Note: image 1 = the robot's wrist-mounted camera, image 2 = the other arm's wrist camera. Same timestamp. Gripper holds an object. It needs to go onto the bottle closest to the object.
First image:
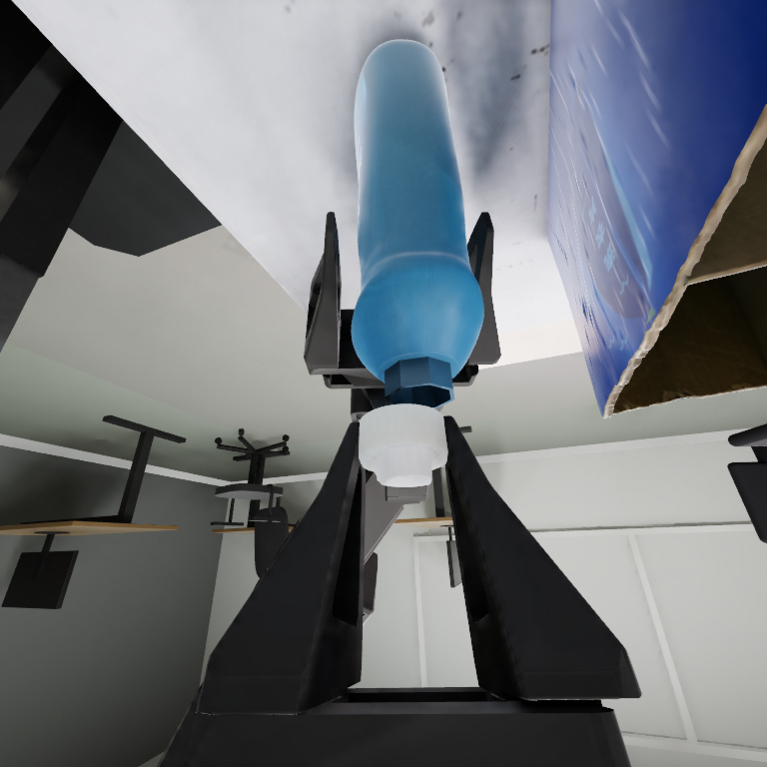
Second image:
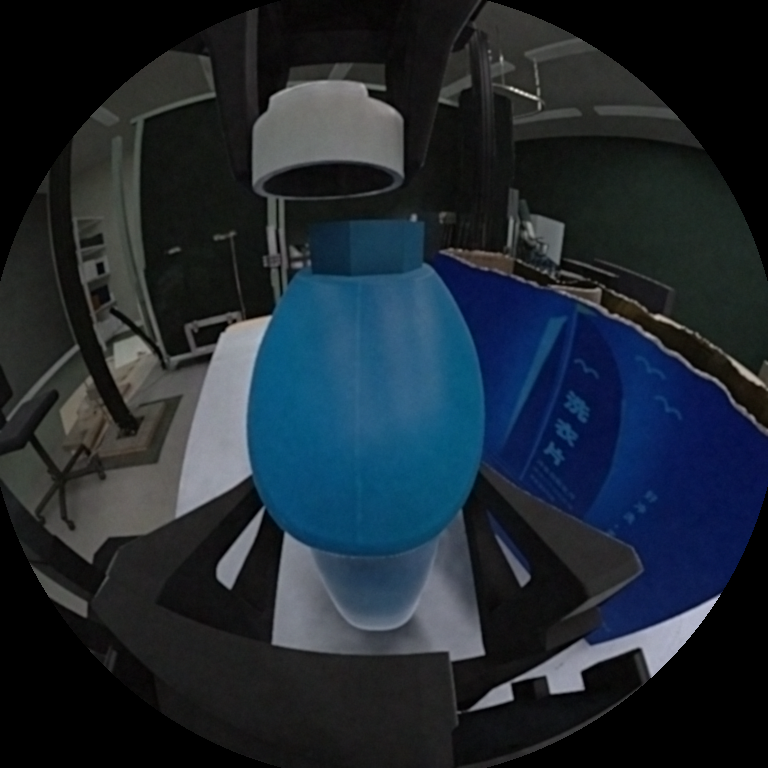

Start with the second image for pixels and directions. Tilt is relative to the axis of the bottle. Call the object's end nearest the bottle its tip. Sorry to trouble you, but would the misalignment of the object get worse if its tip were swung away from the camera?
No

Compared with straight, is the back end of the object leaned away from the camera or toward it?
Away from the camera

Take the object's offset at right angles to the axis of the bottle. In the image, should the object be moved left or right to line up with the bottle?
Right
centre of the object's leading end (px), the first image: (401, 424)
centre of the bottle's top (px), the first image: (420, 398)
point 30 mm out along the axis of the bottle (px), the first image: (426, 480)
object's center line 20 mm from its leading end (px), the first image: (404, 477)
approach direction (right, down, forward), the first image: [-0.03, -0.90, 0.43]
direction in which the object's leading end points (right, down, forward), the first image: [-0.02, -0.85, 0.52]
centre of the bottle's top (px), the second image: (363, 221)
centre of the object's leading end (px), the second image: (328, 184)
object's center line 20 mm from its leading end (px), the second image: (329, 108)
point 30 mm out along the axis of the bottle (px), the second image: (362, 103)
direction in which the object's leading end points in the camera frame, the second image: [0.01, 0.89, 0.46]
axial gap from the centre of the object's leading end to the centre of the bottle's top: 8.8 mm
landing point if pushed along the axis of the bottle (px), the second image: (329, 222)
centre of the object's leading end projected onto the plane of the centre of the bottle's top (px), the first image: (400, 401)
